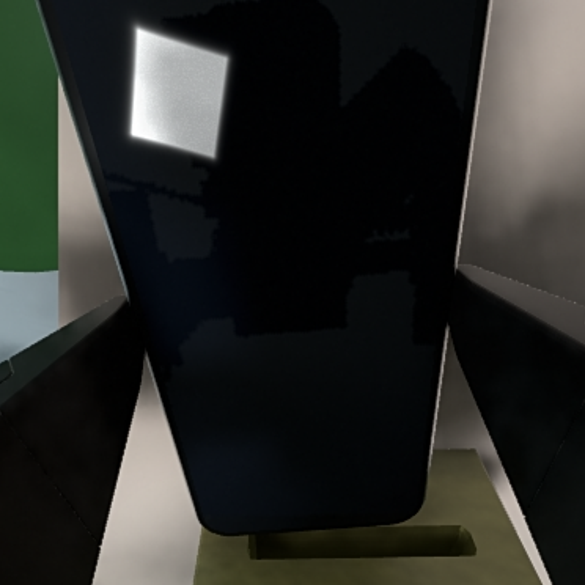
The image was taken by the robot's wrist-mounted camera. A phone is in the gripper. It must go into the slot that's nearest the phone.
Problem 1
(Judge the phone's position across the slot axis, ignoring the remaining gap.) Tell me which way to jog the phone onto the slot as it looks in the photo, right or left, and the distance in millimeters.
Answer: Right, 17.6 millimeters

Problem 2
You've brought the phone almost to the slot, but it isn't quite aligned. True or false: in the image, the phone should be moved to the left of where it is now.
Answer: False

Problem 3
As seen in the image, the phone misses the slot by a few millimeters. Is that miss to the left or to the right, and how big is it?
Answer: To the left, 17.6 mm

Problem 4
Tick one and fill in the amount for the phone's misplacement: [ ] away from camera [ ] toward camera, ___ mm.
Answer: Toward camera, 3.8 mm

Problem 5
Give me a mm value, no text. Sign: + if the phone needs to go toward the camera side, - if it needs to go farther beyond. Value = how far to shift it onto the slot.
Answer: -3.8

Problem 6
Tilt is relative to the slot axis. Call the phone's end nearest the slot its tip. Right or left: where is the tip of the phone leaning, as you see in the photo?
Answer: right

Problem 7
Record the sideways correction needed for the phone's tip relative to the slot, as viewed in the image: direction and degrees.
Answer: Left, 6°

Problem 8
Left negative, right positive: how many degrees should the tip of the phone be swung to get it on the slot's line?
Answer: -6°

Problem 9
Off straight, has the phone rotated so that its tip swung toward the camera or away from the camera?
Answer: Toward the camera

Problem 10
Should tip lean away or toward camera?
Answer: away

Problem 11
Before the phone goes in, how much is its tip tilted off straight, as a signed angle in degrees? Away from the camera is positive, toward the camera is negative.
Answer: -3°
